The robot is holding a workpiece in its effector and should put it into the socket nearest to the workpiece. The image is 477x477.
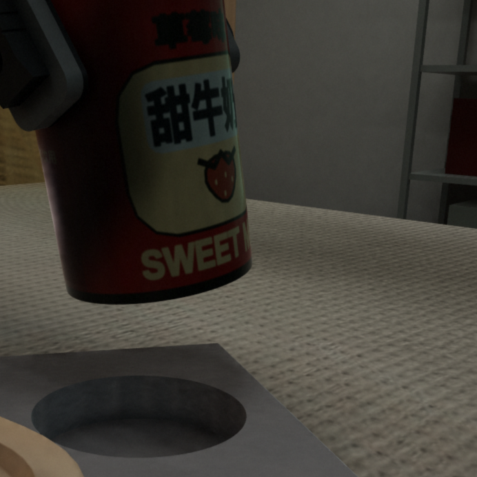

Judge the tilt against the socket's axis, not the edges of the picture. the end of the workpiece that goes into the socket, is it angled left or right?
right
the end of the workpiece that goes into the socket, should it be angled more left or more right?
left
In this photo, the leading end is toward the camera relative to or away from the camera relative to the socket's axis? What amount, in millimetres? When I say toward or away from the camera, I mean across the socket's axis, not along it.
away, 20 mm
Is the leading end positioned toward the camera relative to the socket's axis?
no
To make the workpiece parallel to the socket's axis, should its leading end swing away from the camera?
no
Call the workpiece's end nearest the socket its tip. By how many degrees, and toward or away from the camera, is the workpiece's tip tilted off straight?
2.2 degrees, away from the camera.
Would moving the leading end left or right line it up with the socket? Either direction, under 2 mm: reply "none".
left
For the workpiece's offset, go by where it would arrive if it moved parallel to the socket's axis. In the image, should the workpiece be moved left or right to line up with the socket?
Left
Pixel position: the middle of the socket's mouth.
[139, 411]
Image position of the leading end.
[159, 276]
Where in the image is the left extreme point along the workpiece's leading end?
[67, 289]
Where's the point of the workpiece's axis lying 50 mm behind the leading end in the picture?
[131, 90]
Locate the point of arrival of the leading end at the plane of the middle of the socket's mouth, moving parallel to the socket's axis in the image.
[158, 385]
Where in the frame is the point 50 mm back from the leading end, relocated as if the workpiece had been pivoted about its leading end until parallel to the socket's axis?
[162, 88]
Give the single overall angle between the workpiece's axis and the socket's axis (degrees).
9.4°
